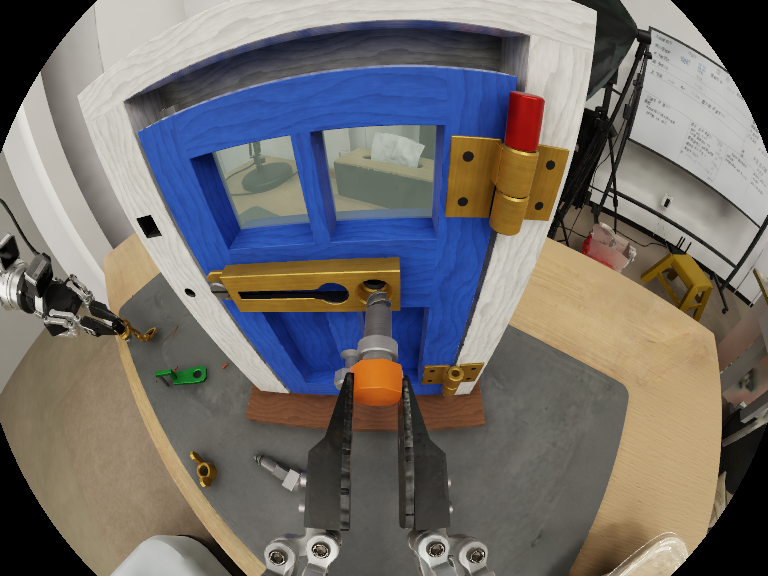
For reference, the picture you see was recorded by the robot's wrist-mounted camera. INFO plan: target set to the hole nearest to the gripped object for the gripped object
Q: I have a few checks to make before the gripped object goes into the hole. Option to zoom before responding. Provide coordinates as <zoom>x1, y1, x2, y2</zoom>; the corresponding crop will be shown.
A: <zoom>340, 270, 460, 390</zoom>
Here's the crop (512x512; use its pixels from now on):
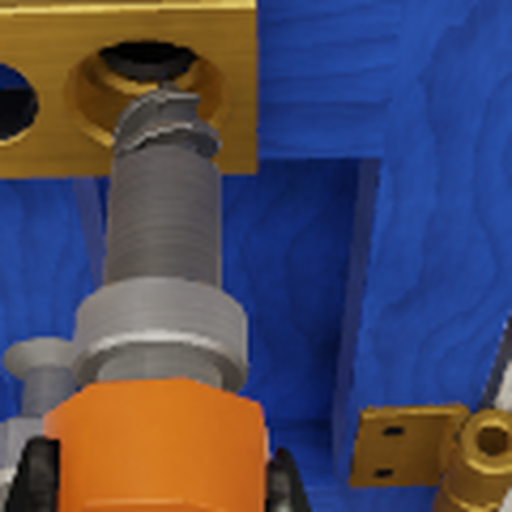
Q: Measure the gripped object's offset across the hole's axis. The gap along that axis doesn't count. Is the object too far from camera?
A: No
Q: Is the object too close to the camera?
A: Yes.
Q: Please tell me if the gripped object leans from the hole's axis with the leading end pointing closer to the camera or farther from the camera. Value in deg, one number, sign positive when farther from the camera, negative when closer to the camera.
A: 0.0
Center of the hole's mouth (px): [146, 96]
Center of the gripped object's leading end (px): [167, 85]
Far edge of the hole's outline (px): [145, 145]
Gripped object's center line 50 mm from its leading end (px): [157, 492]
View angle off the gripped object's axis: 47.9°
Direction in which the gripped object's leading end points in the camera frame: [0.01, -0.74, 0.68]
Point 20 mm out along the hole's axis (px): [141, 236]
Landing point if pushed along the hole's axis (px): [167, 83]
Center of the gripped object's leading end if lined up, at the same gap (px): [146, 99]
